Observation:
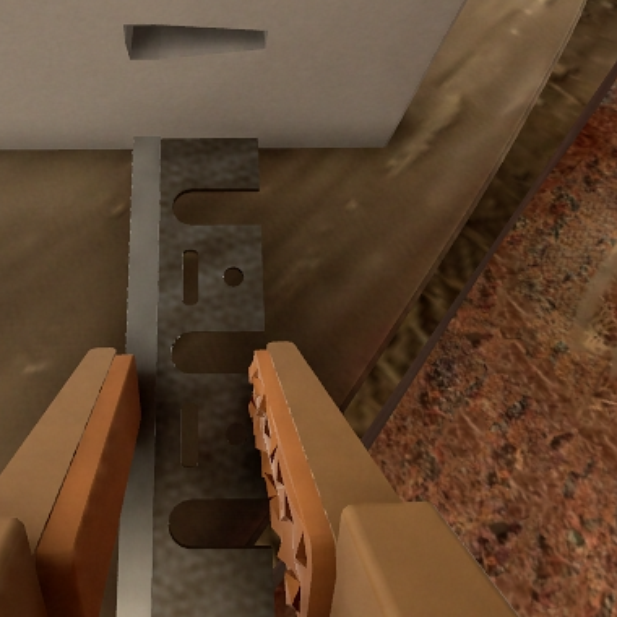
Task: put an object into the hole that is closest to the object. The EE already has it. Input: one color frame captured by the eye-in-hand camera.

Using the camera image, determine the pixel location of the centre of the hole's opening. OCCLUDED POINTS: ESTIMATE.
[195, 42]
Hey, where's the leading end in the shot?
[195, 140]
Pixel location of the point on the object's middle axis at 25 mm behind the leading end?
[195, 260]
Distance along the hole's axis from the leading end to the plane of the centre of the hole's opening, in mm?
22.0 mm
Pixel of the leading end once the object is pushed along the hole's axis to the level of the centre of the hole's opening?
[195, 62]
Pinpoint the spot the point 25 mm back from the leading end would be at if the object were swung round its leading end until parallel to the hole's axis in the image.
[194, 250]
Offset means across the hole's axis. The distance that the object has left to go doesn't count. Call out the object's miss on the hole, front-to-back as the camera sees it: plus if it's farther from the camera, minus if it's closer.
+4.5 mm
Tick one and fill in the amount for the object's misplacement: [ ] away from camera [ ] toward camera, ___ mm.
Away from camera, 4.5 mm
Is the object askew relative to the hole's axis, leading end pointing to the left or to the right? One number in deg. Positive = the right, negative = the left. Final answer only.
0
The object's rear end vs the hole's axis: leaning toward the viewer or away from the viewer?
away
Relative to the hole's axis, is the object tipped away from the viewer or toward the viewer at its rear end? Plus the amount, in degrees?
10° away
